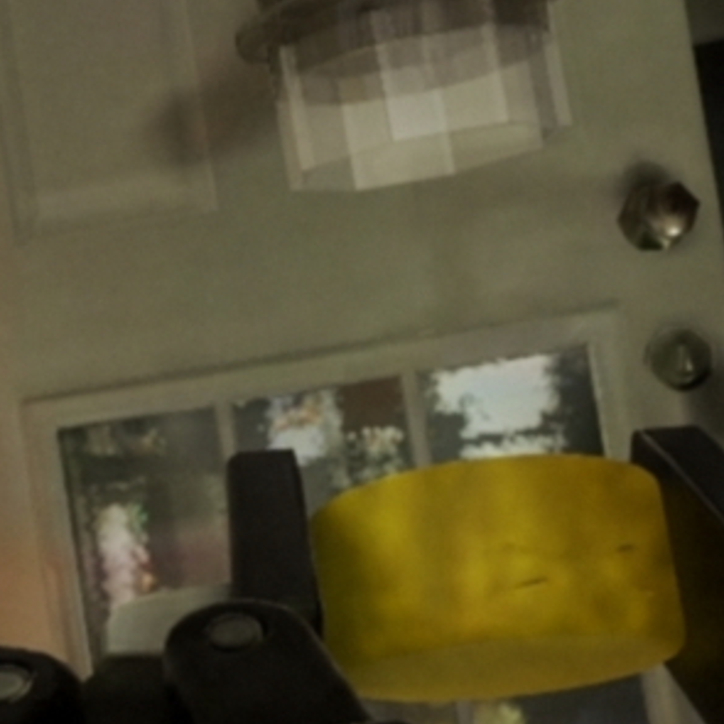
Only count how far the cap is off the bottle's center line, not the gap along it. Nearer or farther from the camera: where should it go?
farther
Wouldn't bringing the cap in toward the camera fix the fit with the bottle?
No
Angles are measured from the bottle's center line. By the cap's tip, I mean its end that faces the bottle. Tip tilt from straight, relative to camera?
19° away from the camera.
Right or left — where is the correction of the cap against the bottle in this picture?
Right
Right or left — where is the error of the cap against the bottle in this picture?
Left
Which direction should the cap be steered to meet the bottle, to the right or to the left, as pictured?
It should be steered to the right.
